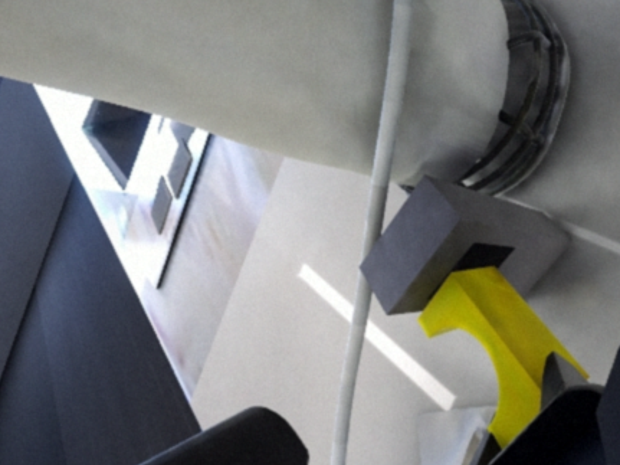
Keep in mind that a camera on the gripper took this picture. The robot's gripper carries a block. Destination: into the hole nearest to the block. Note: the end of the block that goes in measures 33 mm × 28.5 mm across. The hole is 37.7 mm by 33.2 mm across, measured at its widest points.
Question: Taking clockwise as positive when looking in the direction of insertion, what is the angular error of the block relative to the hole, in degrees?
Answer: -7°
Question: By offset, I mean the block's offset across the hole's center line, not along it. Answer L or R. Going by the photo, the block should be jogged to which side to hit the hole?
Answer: R
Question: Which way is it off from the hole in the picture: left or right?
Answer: Left
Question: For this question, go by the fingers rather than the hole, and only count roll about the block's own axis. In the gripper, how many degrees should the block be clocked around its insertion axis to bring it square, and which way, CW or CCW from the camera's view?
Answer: 7° CW
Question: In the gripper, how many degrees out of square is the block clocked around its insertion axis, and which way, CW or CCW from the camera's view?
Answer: 7° CCW
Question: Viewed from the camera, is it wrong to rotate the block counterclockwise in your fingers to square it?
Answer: Yes
